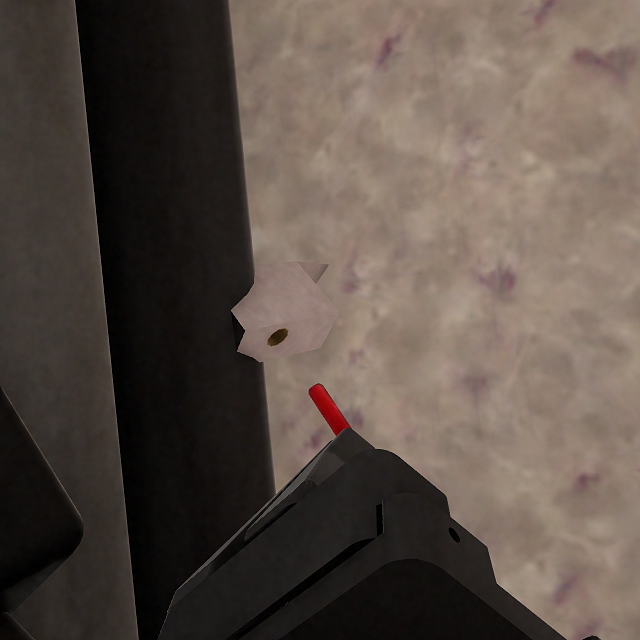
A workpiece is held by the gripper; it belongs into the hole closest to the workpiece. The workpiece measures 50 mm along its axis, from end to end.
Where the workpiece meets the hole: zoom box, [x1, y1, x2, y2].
[260, 290, 420, 450]
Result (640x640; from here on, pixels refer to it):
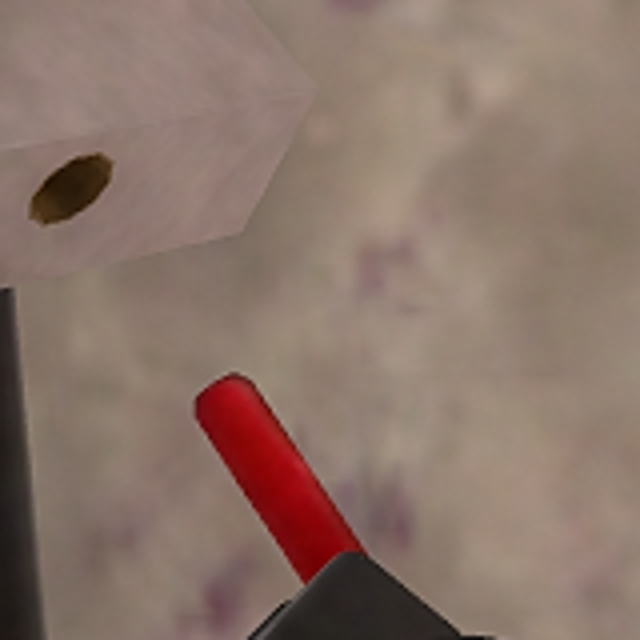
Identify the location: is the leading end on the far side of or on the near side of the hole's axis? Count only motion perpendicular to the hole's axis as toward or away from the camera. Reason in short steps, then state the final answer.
Leading end at (212, 382), hole at (71, 189)
Gap along the axis ≈ 23.7 mm
Pushed straight in, it lands at (78, 203)
Its miss has a component of 15.4 px to the far side
Scale that way ≈ 5.18 px/mm
Offset = 15.4 / 5.18 = 3.0 mm
Final answer: far side
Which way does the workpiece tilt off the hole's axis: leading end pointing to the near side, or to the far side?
near side
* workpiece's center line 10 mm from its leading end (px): (272, 473)
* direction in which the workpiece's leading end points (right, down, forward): [-0.55, -0.79, 0.29]
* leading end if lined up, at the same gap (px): (206, 370)
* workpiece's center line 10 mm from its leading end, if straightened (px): (273, 465)
